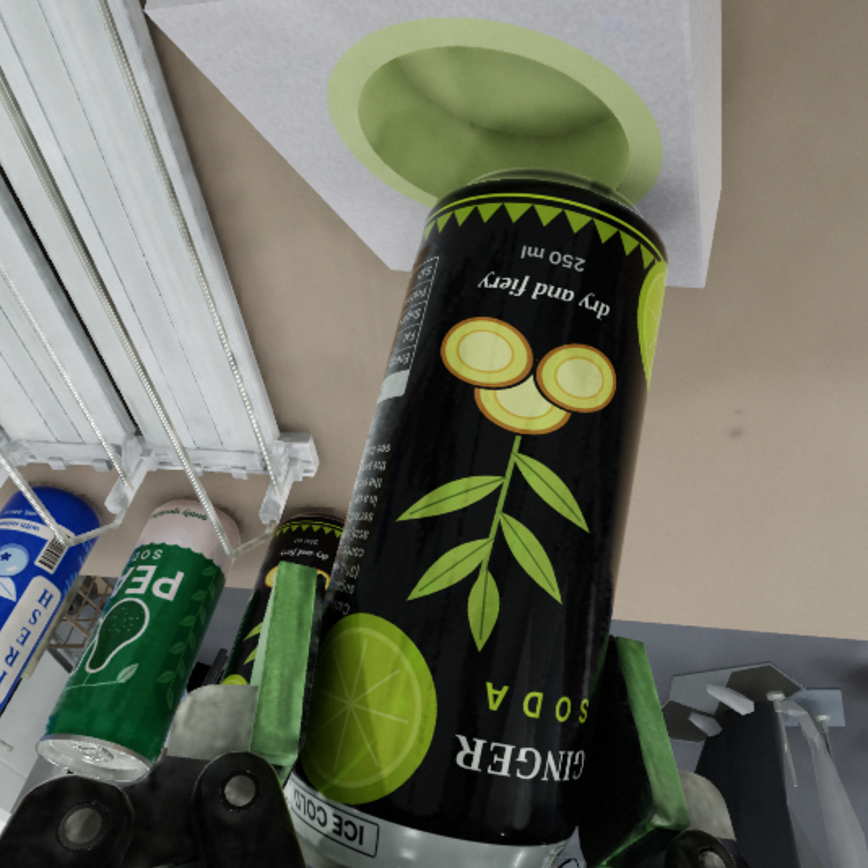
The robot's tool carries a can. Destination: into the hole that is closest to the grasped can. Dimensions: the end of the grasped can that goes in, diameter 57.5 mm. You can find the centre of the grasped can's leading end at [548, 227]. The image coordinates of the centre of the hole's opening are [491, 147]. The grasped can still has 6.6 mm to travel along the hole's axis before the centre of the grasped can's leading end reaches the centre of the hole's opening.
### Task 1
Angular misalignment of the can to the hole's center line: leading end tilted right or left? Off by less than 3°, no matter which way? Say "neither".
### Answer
neither
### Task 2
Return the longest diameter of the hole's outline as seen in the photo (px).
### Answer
277 px
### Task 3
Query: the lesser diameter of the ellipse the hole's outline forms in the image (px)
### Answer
161 px
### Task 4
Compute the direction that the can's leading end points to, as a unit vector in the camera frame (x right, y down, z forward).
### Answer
[0.22, -0.94, 0.25]
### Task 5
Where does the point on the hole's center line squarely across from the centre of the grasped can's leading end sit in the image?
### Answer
[484, 174]
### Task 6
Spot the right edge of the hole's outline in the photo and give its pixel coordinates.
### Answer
[624, 176]
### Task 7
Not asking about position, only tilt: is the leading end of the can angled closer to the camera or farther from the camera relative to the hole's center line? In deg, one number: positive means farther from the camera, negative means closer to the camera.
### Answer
4
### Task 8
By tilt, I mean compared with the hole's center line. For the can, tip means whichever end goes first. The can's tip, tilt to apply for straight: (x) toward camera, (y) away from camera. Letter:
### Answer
x
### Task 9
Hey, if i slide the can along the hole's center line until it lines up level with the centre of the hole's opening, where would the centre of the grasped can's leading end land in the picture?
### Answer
[554, 202]
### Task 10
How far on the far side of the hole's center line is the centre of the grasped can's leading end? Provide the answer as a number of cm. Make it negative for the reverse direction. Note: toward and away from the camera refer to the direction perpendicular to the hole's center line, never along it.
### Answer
1.7
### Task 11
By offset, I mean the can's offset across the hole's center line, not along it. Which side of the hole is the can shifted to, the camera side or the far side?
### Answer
The far side, 17 mm.
